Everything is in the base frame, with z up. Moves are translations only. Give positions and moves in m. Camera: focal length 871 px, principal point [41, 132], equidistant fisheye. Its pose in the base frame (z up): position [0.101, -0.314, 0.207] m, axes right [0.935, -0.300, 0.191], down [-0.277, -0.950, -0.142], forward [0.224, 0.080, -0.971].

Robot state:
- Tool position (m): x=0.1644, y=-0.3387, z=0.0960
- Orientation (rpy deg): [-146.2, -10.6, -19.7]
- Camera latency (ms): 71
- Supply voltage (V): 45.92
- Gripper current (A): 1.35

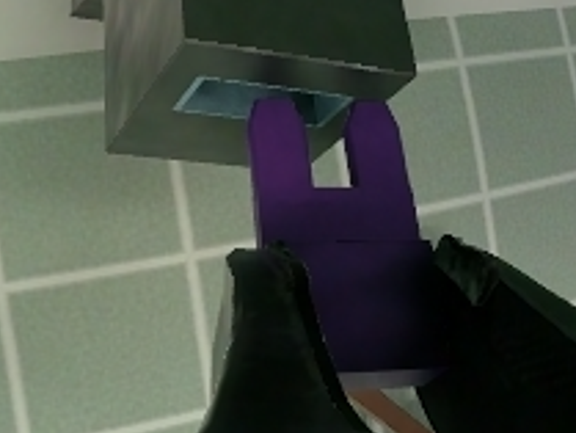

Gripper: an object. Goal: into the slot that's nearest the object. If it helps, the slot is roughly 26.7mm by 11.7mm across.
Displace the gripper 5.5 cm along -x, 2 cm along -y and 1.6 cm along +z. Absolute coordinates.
x=0.1094, y=-0.3587, z=0.1120
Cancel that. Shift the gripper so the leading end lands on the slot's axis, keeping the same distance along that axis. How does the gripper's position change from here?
x=-0.0072, y=0.0010, z=-0.0064
